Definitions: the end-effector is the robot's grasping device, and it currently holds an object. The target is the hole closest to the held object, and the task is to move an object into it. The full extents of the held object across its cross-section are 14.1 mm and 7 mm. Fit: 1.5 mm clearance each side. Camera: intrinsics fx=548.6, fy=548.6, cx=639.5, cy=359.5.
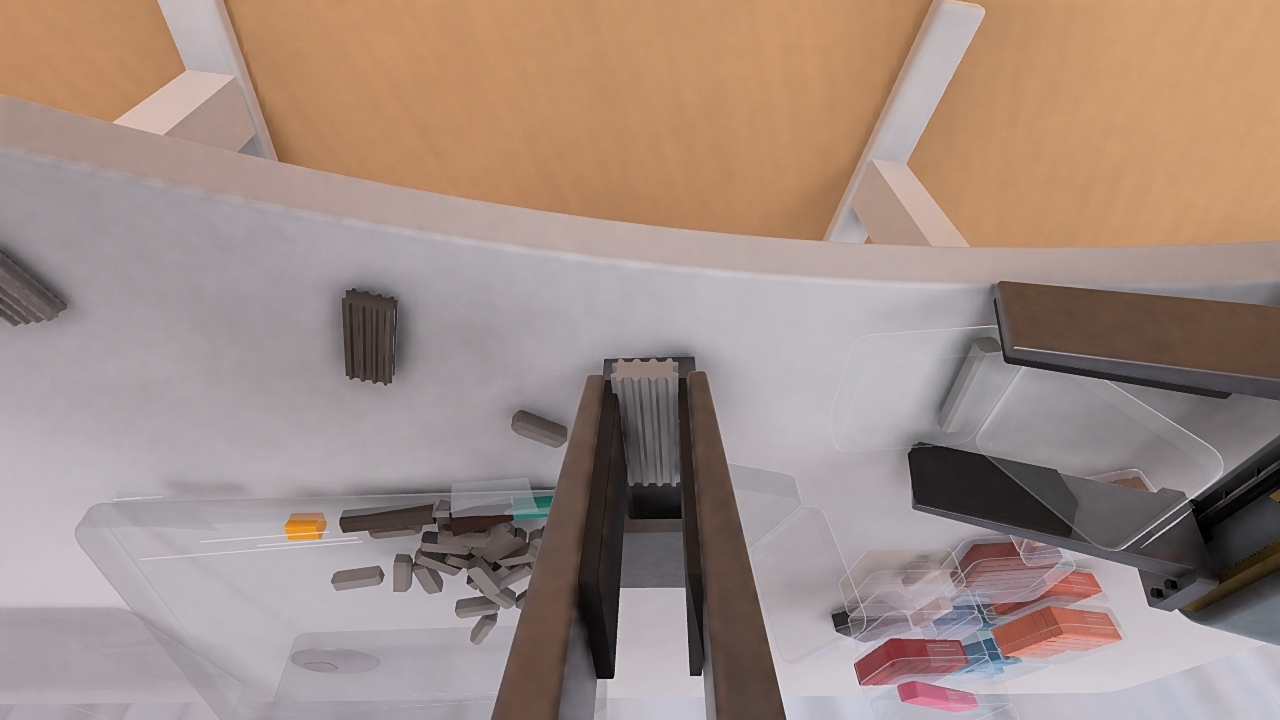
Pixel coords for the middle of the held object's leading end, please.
x=652, y=474
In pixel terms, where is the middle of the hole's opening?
x=656, y=502
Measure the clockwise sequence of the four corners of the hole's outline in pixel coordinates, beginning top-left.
x=625, y=486, x=687, y=485, x=688, y=518, x=624, y=519
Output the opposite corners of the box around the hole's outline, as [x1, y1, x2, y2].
[624, 485, 688, 519]
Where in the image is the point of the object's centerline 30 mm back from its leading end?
x=646, y=389
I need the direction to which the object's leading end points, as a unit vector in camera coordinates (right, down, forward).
[0.06, 0.76, 0.65]
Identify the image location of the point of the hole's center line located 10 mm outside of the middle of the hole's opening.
x=655, y=483
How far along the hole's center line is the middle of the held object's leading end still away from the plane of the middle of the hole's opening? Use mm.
14.2 mm
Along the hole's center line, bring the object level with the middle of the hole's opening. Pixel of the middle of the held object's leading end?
x=654, y=502
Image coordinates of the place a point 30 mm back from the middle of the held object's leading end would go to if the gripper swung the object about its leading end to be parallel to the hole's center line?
x=647, y=400
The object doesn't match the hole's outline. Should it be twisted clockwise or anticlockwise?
anticlockwise
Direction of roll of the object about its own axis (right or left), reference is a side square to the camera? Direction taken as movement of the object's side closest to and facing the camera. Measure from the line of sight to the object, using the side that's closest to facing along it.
left
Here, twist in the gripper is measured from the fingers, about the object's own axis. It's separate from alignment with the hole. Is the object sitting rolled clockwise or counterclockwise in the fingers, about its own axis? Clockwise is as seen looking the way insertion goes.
clockwise
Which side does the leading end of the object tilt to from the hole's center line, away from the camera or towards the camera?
towards
